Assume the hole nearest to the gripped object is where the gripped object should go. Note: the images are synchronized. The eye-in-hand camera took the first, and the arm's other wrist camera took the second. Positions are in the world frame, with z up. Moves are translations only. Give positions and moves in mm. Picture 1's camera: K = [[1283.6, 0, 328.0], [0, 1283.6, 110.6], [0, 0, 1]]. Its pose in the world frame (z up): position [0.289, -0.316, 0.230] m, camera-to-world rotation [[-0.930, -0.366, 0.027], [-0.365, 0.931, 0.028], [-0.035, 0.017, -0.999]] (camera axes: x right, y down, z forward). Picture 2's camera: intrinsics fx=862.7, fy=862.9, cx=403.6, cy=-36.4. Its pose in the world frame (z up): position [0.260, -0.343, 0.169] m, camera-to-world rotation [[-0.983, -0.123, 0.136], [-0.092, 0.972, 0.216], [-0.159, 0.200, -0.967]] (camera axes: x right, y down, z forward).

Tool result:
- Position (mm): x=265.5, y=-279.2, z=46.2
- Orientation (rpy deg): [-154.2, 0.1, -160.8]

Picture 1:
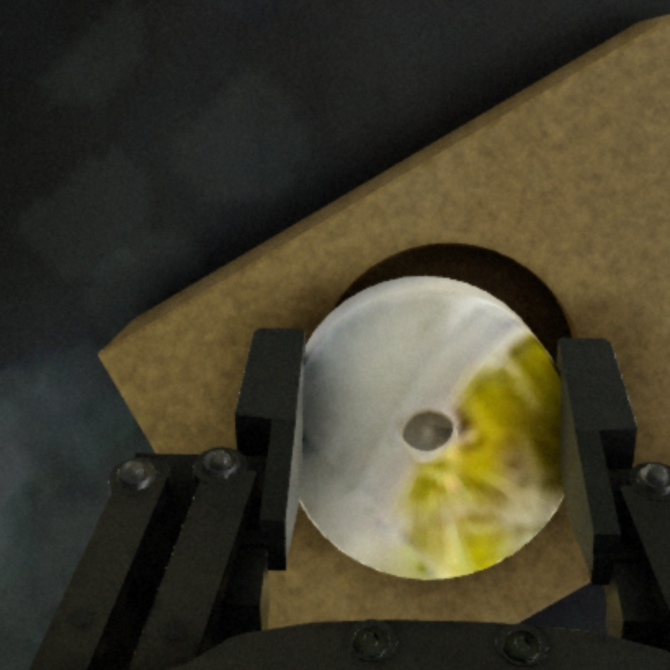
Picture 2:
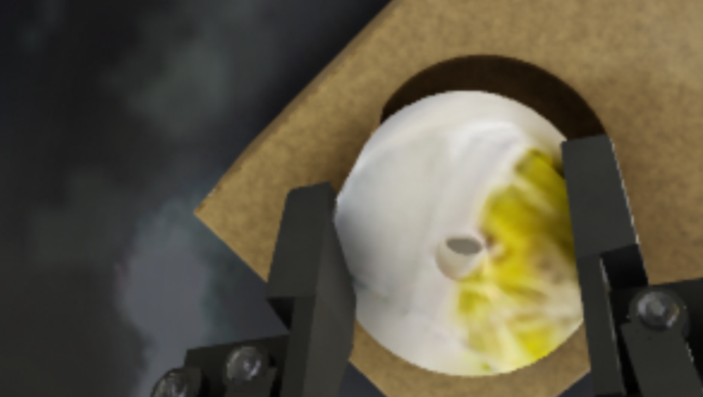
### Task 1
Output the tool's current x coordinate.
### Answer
265.5
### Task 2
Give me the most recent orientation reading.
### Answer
[-154.2, 0.1, -160.8]
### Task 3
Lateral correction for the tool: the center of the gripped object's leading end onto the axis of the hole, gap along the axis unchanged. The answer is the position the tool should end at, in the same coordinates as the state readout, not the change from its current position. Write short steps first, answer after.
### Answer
Now at x=265.5, y=-279.2, z=46.2
Move by x=-2.2, y=-5.6, z=0.0
x: 265.5 - 2.2 = 263.3
y: -279.2 - 5.6 = -284.8
z: 46.2 + 0.0 = 46.2
Answer: x=263.3, y=-284.8, z=46.2
